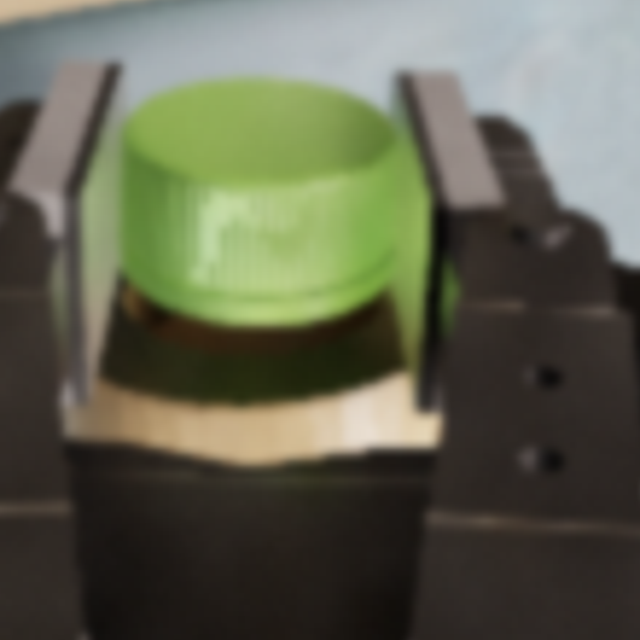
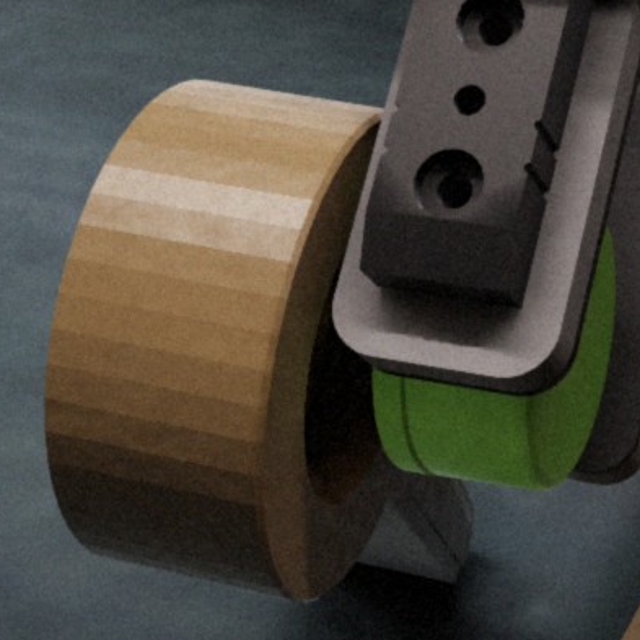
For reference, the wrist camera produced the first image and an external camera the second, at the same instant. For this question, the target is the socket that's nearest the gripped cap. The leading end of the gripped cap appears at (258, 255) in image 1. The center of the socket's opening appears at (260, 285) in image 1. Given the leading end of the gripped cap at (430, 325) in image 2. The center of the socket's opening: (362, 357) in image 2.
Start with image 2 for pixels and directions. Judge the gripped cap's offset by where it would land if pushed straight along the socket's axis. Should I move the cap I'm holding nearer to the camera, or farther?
I should move it nearer.

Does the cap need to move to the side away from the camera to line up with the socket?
No

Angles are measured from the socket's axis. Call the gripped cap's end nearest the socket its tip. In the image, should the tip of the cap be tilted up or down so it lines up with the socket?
up

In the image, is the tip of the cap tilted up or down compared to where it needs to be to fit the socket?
down

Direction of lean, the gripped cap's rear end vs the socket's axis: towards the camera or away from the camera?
Towards

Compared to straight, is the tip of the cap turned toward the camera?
No
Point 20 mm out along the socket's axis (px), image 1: (247, 125)
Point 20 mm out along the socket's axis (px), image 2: (548, 393)
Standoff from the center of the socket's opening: 6.3 mm
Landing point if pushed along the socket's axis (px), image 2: (373, 314)
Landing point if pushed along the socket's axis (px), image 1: (261, 305)

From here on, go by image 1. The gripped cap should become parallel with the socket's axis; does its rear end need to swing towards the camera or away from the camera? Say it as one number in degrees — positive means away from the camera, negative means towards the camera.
1

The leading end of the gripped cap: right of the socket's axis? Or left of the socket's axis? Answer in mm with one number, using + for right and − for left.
0.0
